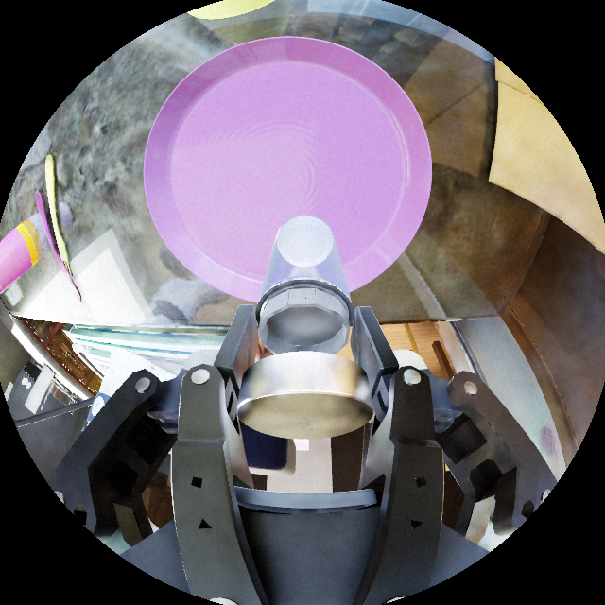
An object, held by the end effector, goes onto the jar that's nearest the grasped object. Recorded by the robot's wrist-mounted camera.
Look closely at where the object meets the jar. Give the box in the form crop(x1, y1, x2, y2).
crop(210, 280, 400, 470)
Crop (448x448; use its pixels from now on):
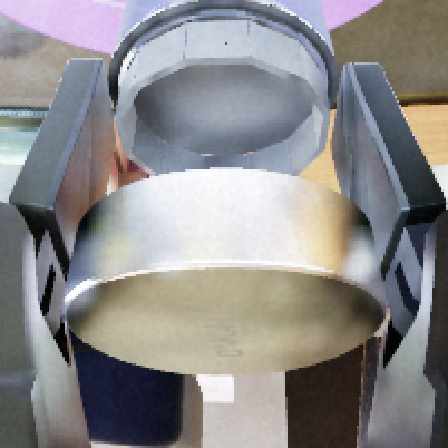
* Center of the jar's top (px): [223, 136]
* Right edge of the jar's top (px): [330, 135]
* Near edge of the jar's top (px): [223, 55]
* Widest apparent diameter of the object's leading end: 295 px
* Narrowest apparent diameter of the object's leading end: 145 px
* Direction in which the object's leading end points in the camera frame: [0.01, -0.62, 0.78]
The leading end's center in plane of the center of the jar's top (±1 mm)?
No
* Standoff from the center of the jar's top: 22.7 mm
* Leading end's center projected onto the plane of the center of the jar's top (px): [225, 139]
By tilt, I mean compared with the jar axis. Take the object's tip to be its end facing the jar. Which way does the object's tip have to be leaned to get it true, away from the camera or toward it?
Toward
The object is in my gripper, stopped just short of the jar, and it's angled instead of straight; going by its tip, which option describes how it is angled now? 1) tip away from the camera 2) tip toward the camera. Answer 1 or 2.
1
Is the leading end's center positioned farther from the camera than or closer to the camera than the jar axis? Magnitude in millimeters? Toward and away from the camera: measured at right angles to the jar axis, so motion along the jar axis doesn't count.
0.7 mm farther
